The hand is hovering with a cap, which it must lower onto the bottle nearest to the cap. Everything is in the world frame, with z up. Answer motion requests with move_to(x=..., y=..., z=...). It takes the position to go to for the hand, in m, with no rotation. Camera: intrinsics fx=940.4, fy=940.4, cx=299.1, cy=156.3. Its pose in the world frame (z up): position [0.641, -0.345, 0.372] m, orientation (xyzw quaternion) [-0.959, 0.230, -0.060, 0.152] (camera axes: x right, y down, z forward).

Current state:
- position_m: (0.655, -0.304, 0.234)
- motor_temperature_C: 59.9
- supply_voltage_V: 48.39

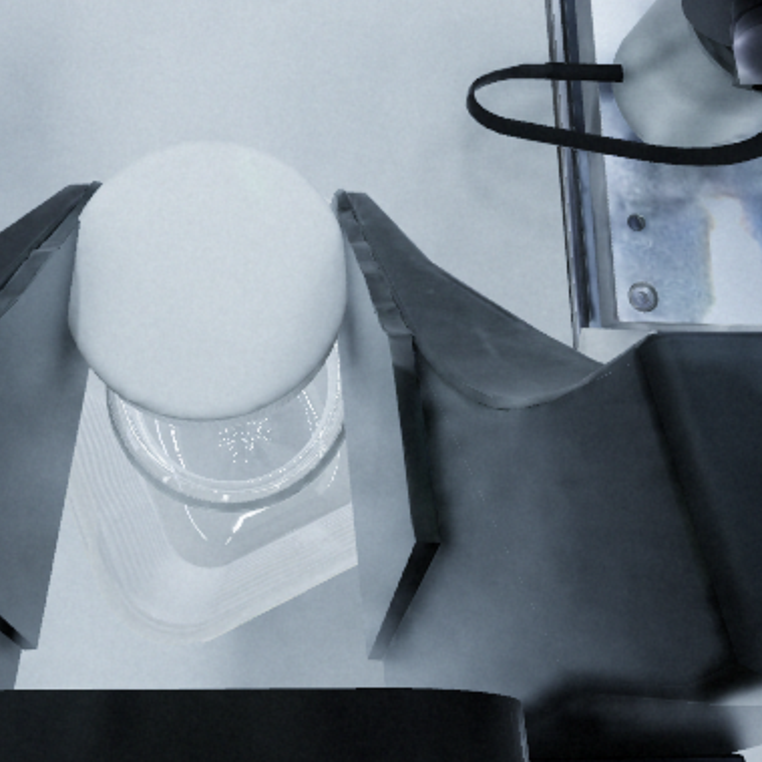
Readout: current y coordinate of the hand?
-0.304

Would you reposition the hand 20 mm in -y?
move_to(x=0.655, y=-0.324, z=0.234)

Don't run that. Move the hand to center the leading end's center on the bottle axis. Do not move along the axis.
move_to(x=0.653, y=-0.315, z=0.234)
